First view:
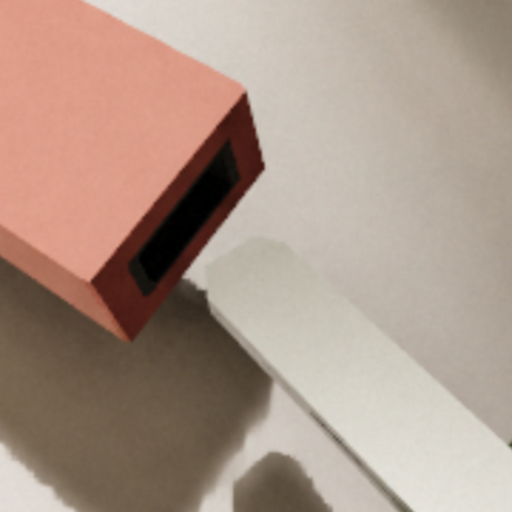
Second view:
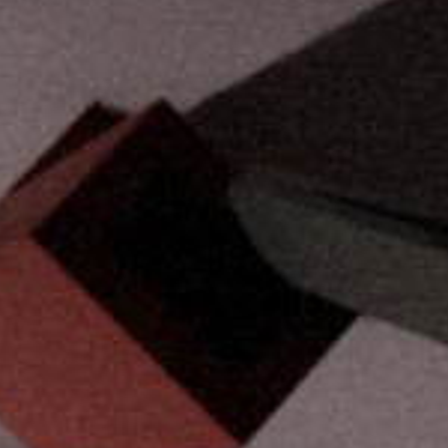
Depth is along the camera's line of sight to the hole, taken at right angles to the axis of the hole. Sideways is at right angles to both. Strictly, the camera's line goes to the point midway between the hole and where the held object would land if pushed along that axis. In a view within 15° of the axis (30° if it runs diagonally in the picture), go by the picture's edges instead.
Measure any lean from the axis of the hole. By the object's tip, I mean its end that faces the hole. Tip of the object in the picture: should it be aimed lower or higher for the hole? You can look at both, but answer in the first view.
lower
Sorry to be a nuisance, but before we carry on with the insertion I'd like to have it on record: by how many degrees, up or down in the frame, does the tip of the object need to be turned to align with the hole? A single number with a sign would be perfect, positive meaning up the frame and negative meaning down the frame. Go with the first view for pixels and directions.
-11°
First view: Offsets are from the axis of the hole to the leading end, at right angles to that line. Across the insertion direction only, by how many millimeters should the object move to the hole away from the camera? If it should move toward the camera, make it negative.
-4.0 mm
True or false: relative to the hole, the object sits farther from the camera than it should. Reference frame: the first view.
True
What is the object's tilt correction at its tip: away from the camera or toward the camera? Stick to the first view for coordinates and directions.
The tip needs 12° toward the camera.
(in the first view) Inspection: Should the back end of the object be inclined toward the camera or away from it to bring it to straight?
The back end should be inclined 12° away from the camera.
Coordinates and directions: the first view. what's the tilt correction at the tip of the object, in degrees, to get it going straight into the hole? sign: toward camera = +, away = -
+12°
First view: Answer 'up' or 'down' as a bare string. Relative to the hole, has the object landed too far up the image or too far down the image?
down
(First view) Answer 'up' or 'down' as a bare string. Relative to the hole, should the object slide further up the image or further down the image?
up
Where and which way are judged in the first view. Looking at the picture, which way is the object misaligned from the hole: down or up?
Down
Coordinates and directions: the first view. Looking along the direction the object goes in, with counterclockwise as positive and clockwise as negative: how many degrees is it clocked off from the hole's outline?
-9°
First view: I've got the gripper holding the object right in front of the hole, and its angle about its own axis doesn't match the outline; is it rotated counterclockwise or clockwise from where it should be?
It's rotated 9° clockwise from where it should be.
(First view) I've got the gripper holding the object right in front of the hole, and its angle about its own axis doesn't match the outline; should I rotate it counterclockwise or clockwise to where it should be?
Rotate it 9° counterclockwise.
